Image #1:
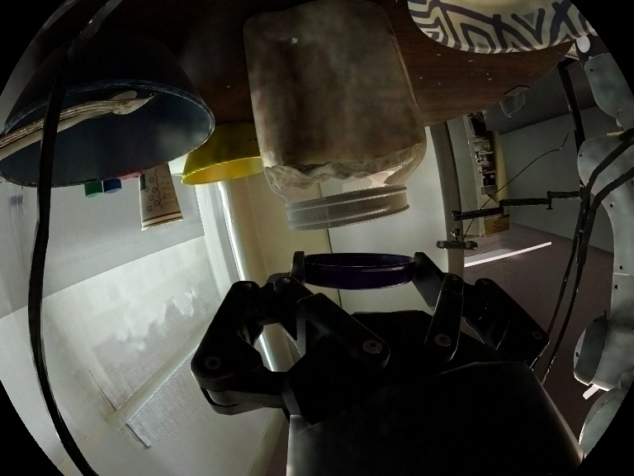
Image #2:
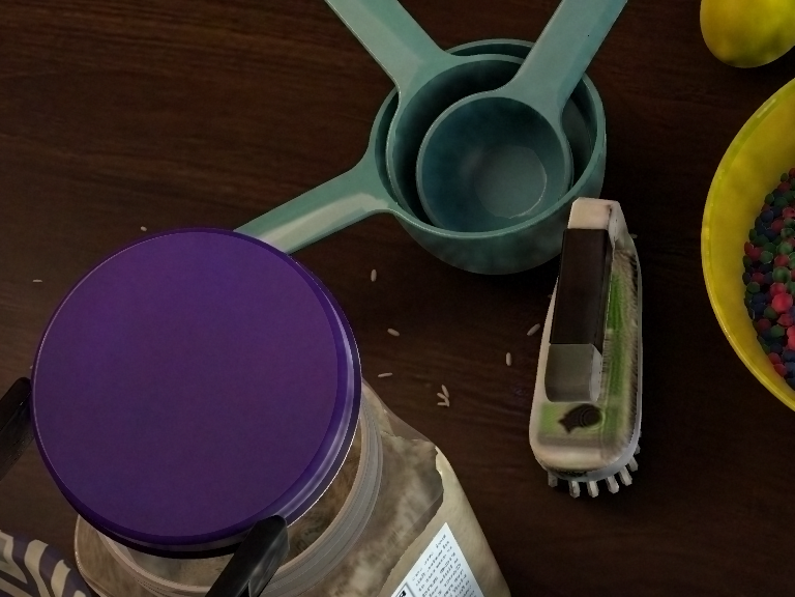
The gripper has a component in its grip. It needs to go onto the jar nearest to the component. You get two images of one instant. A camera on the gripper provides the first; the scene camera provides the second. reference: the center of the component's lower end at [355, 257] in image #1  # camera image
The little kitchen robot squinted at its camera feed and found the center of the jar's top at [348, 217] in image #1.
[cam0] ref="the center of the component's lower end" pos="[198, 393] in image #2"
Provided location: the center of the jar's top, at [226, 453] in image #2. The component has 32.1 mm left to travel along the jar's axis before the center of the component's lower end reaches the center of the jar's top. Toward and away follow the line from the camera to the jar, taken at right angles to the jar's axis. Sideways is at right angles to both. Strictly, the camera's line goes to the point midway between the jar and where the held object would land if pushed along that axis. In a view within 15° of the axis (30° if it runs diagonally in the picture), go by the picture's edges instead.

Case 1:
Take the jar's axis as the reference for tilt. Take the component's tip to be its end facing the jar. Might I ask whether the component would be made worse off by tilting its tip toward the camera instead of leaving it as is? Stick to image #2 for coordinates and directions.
No
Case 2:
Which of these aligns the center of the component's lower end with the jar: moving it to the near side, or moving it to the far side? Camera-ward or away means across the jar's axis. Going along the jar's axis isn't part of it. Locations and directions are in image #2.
Near side
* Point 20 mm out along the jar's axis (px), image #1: [352, 244]
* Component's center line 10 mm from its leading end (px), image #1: [355, 270]
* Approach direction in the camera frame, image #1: [-0.18, -0.97, -0.18]
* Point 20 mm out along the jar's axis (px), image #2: [205, 425]
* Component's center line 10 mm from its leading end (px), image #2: [189, 384]
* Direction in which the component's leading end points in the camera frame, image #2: [0.15, 0.29, 0.95]
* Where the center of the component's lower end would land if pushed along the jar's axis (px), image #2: [231, 441]
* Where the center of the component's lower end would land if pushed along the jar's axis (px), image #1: [348, 216]
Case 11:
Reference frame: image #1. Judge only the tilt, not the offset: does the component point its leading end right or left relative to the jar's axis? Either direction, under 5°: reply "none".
Right
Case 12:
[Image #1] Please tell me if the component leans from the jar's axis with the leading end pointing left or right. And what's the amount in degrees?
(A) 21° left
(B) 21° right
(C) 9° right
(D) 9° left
C
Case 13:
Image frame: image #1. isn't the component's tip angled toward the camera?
no
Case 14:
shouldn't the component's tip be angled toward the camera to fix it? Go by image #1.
yes
